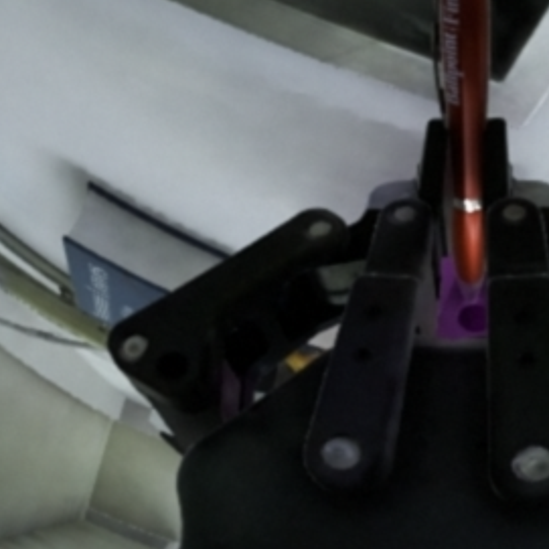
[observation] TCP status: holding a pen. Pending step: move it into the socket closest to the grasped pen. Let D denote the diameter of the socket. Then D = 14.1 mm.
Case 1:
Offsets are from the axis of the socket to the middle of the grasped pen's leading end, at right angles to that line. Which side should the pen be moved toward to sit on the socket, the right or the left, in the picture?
right
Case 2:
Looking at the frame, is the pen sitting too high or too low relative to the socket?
Too high
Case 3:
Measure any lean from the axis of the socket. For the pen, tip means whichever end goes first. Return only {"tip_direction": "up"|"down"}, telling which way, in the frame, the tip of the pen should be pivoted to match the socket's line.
{"tip_direction": "up"}
